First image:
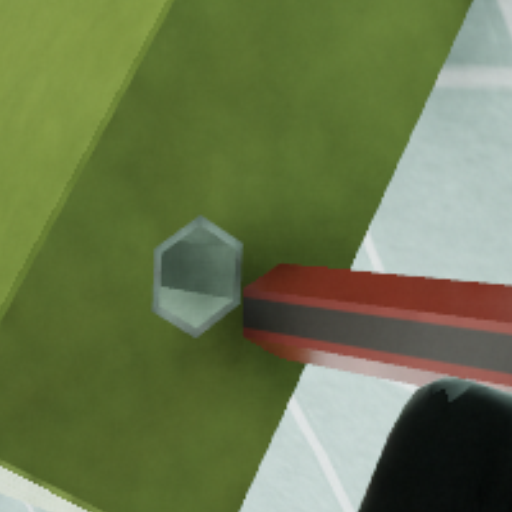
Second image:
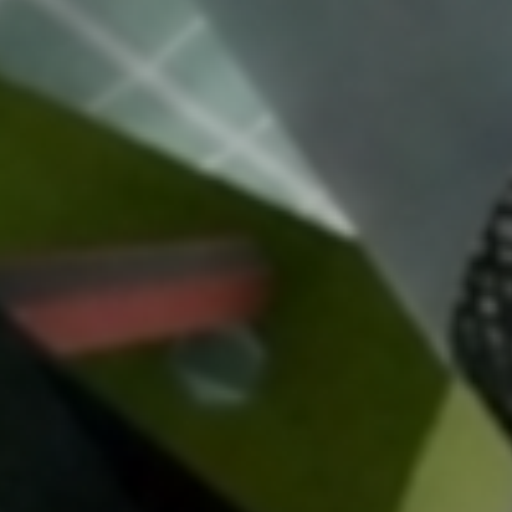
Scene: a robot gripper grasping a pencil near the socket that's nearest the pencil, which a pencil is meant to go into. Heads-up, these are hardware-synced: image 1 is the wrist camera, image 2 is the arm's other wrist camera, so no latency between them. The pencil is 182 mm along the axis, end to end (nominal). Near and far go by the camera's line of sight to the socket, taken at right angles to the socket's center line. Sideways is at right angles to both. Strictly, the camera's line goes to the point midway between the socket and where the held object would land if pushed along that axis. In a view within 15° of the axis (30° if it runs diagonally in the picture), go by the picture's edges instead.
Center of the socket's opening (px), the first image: (198, 276)
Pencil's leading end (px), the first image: (280, 310)
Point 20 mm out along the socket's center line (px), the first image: (351, 301)
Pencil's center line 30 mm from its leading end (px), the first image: (467, 338)
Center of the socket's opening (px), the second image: (219, 358)
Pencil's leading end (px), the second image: (234, 279)
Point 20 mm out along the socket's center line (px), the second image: (150, 322)
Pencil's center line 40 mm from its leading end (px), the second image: (64, 302)
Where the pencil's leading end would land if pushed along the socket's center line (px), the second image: (245, 285)
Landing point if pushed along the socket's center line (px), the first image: (255, 306)

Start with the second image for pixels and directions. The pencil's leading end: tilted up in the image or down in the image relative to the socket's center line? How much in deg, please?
Up, 12 deg

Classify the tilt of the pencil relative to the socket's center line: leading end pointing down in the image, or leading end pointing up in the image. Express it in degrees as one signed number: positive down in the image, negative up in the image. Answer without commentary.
-12

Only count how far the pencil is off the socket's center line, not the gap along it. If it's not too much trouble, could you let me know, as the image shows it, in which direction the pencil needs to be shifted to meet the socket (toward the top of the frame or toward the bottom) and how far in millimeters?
Toward the bottom of the frame, 6.7 mm

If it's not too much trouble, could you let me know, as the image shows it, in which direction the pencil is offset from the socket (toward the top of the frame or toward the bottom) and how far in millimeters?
Toward the top of the frame, 6.7 mm
